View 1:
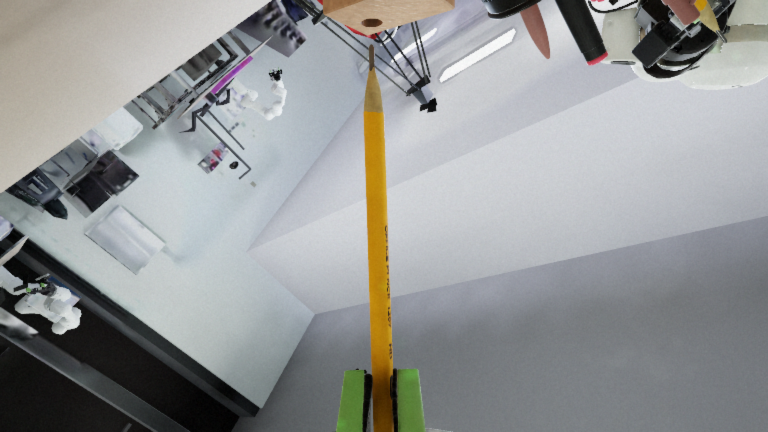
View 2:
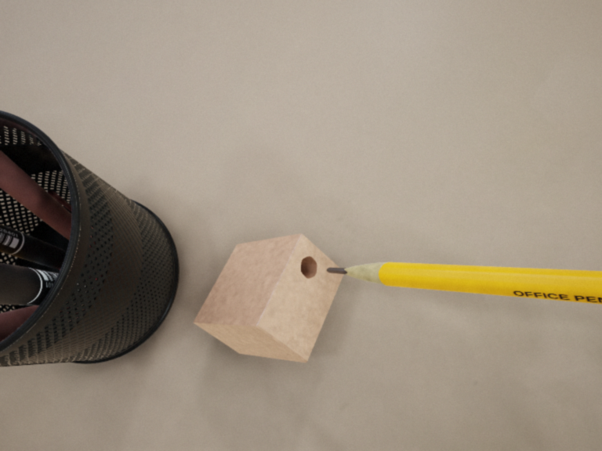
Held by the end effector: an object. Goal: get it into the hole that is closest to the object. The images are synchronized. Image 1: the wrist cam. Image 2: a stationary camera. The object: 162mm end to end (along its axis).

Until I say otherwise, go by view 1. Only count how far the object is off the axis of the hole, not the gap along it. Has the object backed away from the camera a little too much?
No

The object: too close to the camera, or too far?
Too close

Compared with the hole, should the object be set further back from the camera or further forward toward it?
Further back

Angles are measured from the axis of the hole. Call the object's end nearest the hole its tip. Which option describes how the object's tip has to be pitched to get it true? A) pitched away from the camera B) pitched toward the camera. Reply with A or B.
B

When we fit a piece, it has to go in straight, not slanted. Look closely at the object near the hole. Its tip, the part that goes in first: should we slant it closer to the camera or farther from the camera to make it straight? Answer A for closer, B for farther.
A

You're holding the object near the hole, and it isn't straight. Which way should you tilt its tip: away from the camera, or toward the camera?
toward
